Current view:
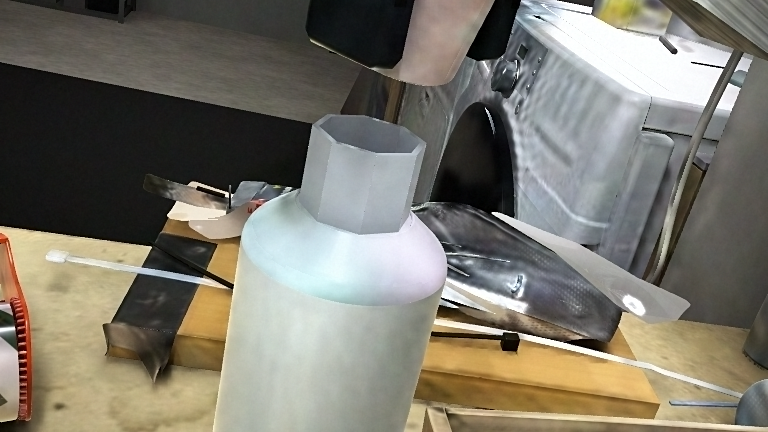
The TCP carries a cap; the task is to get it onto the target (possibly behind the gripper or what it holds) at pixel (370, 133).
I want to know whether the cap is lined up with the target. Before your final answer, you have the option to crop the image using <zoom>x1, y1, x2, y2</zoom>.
<zoom>250, 0, 470, 220</zoom>
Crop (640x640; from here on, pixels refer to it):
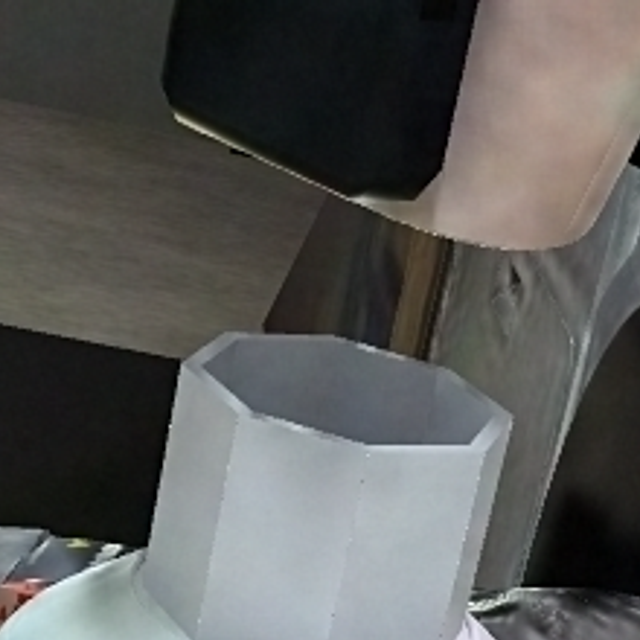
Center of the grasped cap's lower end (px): [403, 126]
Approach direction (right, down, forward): [-0.20, 0.89, 0.41]
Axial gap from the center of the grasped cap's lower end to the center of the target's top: 0.021 m
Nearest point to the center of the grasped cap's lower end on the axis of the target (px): [405, 125]
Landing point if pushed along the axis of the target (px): [347, 391]
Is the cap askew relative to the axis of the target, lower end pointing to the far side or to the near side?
Far side
